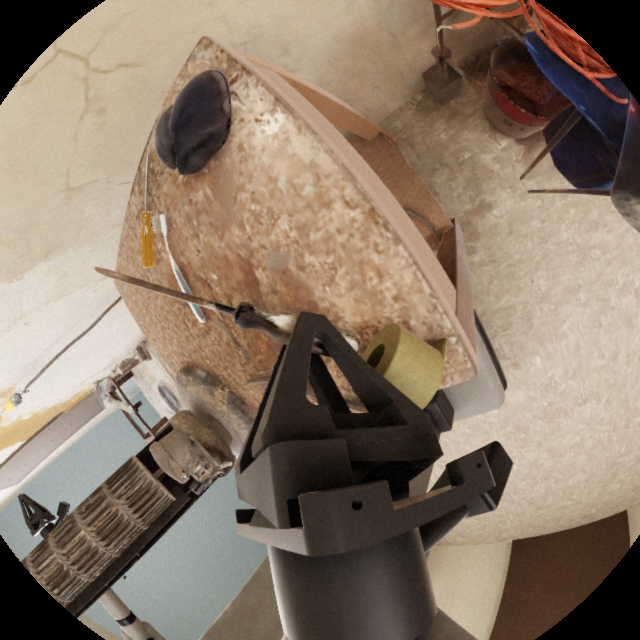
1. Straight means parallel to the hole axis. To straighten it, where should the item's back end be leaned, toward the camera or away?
It should be leaned away from the camera.
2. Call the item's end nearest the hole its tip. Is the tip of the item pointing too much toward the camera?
No
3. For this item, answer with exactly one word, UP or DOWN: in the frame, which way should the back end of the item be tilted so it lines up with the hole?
UP
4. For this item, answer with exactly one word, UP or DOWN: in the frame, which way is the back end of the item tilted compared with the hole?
DOWN
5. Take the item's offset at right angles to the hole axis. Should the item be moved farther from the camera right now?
No
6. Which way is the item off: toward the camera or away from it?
Away from the camera, 4.3 mm.
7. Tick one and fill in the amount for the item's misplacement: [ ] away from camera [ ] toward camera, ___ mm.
Away from camera, 4.3 mm
